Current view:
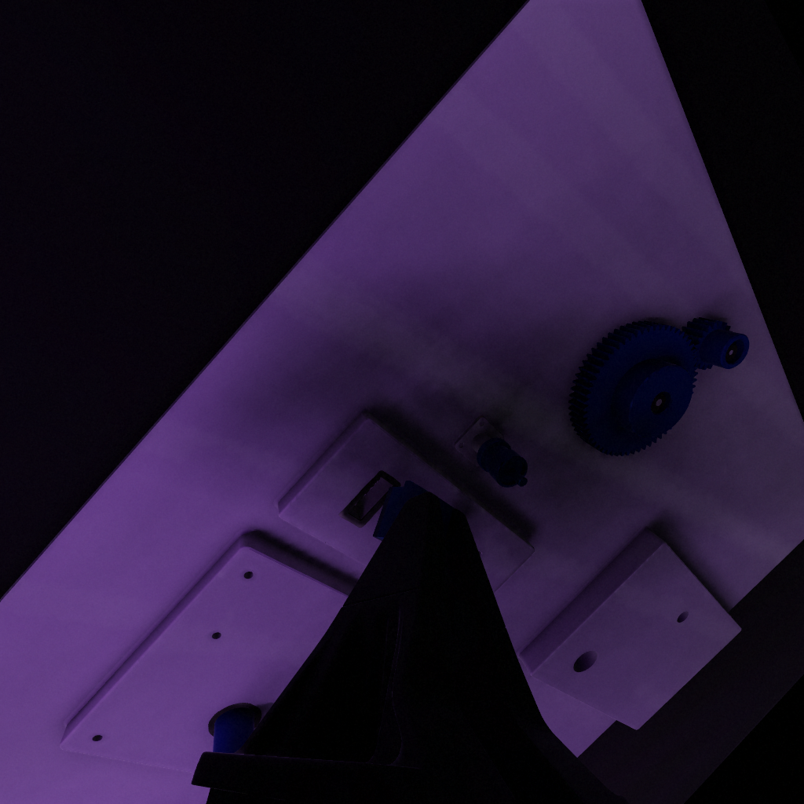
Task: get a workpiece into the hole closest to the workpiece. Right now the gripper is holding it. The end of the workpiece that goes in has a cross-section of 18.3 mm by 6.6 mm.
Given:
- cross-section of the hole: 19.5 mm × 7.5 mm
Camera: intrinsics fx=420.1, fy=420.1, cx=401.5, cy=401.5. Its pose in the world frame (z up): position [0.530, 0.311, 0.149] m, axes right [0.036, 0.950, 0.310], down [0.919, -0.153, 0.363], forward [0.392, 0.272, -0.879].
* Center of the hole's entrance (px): [370, 499]
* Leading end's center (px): [387, 514]
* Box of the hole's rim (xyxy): [347, 476, 394, 521]
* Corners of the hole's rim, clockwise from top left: [381, 476], [394, 486], [360, 521], [347, 513]
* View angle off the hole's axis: 37°
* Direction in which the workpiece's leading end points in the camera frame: [-0.66, 0.17, 0.73]
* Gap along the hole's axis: 15.7 mm
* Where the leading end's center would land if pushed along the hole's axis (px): [376, 490]

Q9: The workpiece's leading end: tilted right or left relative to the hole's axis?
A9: Left

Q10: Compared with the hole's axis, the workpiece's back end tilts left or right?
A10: Right

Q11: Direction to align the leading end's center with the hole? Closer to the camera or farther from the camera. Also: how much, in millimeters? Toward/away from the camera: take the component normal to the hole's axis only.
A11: Farther, 2.8 mm

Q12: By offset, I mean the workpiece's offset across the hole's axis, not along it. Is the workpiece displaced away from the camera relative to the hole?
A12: No

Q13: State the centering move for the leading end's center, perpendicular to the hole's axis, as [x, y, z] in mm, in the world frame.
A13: [3.7, -2.4, 0.0]

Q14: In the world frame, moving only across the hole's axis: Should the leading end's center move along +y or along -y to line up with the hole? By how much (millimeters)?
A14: -y, 2.4 mm

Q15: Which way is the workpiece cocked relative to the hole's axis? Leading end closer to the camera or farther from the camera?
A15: Farther

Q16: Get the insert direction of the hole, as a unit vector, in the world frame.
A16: [0.00, 0.00, -1.00]

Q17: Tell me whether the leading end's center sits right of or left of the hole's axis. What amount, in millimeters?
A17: Right, 3.4 mm

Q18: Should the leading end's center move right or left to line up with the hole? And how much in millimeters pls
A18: Left, 3.4 mm

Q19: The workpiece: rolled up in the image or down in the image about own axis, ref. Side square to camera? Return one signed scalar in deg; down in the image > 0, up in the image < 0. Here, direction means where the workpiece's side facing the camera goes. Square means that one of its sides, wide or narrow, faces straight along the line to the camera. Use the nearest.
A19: -21
